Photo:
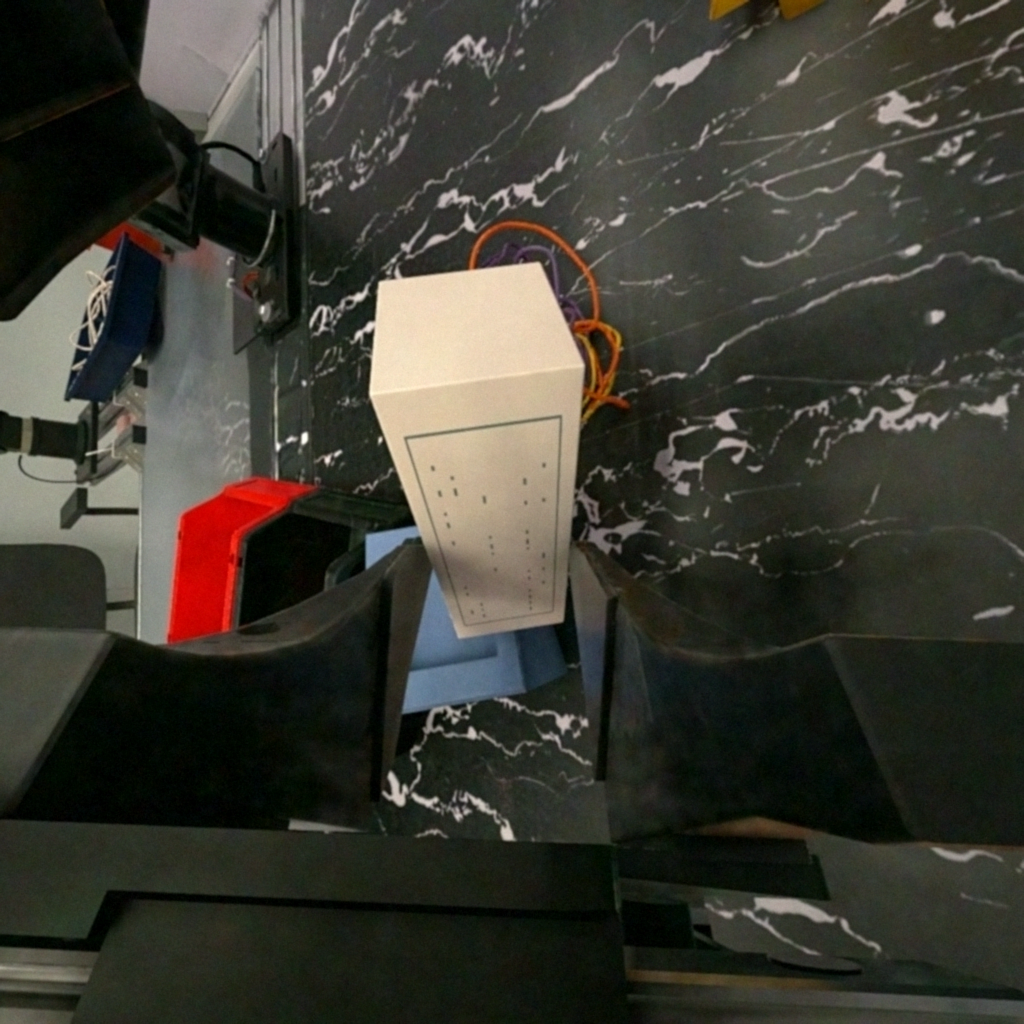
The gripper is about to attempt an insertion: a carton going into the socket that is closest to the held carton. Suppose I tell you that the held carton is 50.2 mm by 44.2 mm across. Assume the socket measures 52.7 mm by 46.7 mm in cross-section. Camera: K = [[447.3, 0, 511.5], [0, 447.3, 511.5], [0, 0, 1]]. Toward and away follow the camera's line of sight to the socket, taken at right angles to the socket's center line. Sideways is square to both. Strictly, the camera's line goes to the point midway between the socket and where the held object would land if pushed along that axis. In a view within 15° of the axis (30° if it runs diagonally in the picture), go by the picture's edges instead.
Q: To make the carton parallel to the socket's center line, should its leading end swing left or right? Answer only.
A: right
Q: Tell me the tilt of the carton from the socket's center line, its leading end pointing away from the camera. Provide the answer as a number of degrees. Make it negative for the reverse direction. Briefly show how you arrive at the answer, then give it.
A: Leading end at (503, 578)
50 mm back along its center line: (493, 508)
If it were straight, that would be at (489, 532)
The difference has a component of 20.1 px farther from the camera
At about 2.53 px/mm, that's 20.1 / 2.53 = 7.9 mm
Its back end leans asin(7.9 / 50) = 9° that way, so its leading end points closer to the camera
Answer: -9
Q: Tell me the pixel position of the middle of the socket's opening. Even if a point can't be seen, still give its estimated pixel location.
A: (441, 608)
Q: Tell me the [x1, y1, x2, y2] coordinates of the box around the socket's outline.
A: [391, 548, 497, 674]
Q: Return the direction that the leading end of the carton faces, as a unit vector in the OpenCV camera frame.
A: [0.05, 0.62, 0.78]
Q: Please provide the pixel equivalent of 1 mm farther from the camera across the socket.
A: 2.0
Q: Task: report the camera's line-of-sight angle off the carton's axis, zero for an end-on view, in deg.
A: 30°
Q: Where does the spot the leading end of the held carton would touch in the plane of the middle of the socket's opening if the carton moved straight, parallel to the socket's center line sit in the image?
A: (506, 588)
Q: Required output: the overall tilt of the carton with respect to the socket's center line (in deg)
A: 11°
